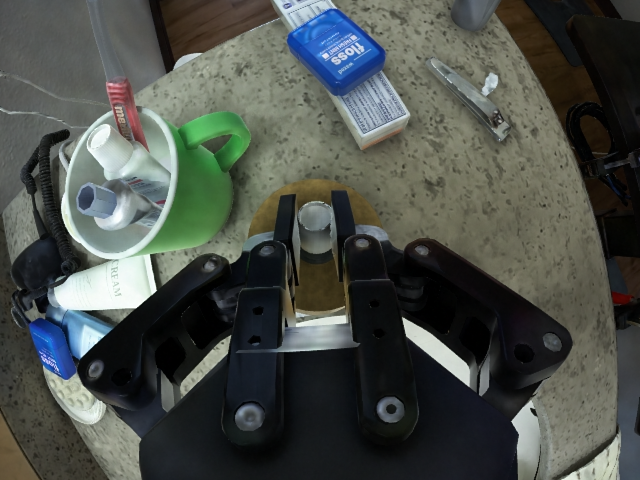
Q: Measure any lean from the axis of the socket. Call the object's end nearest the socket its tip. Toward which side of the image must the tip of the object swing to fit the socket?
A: Left
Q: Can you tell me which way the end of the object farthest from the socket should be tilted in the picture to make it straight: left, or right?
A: Right
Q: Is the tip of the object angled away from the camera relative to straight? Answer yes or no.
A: no
